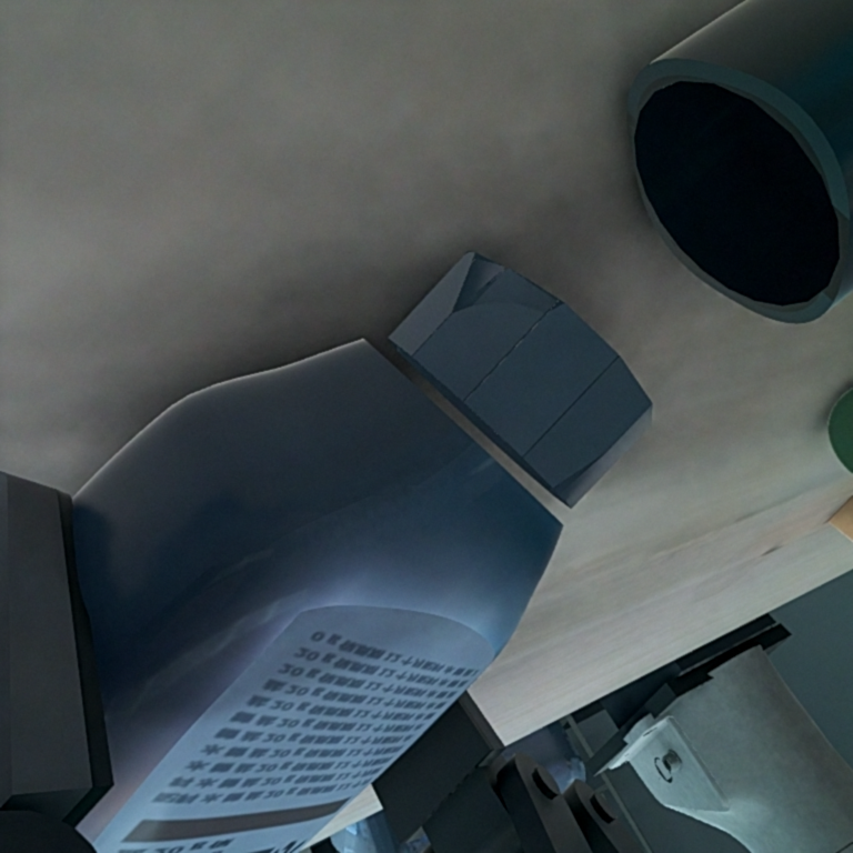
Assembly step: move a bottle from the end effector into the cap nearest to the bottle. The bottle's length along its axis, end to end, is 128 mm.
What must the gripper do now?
Swing the bottle's back end 9 degrees up in the image and 4 degrees farther from the camera, pivoting on its leading end. Then push it straight in.

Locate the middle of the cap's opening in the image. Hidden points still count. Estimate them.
(722, 204)

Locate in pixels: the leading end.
(553, 341)

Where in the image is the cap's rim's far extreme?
(674, 242)

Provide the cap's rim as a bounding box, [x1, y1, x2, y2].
[635, 80, 838, 304]

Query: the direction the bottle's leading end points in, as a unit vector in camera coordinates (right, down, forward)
[0.68, -0.73, -0.03]

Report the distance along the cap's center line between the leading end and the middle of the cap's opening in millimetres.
28.9 mm

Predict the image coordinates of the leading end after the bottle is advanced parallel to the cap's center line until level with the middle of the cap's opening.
(723, 207)
